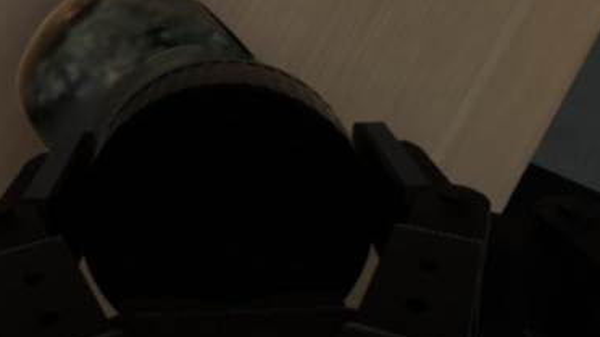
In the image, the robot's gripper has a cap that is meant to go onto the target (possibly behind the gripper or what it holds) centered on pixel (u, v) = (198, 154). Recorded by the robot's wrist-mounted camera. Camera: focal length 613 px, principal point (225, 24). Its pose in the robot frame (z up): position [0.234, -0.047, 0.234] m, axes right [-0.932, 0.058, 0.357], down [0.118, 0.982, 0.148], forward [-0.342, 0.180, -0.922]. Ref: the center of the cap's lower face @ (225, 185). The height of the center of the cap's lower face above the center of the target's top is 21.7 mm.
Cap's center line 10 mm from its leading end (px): (226, 204)
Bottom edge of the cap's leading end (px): (225, 302)
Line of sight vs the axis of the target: 28°
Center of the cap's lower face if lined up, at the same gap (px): (226, 185)
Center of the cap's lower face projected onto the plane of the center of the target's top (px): (197, 154)
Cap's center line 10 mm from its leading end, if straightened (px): (241, 202)
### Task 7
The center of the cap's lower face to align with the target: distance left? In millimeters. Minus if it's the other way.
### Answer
-0.2
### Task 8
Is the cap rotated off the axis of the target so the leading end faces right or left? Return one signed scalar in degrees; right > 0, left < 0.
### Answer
20
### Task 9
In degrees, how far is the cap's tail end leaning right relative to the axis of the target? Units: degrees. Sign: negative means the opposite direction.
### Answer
-20
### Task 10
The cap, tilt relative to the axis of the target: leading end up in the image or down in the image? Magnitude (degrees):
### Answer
1° up
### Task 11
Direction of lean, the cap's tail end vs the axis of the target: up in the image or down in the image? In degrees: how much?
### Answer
1° down
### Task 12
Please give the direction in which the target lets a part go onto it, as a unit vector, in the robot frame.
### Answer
[0.00, 0.00, -1.00]
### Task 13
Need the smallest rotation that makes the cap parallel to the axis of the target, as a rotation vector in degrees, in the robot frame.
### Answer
[0, -20, 0]
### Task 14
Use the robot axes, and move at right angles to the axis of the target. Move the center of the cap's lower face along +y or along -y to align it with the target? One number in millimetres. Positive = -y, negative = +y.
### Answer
-0.1
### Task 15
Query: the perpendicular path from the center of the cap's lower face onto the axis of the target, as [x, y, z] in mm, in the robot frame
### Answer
[-0.1, 0.1, 0.0]
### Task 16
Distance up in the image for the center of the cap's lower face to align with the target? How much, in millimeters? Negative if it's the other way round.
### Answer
-0.1
